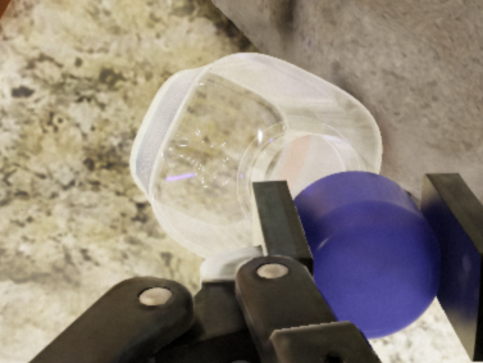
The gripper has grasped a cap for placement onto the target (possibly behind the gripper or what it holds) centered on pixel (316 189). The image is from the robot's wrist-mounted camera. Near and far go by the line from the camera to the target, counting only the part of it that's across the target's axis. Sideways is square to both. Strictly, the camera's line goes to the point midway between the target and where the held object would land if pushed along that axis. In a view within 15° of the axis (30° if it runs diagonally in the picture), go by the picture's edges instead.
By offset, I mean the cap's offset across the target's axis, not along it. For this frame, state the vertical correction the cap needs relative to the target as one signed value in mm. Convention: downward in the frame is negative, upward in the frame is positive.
+7 mm
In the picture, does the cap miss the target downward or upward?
It misses downward in the picture.
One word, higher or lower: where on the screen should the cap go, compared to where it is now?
higher
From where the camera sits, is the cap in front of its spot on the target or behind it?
behind
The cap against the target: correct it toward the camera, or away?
toward the camera
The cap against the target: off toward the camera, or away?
away
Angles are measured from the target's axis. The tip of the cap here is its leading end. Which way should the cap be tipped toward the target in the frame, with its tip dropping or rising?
dropping
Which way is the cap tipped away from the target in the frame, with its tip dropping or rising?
rising
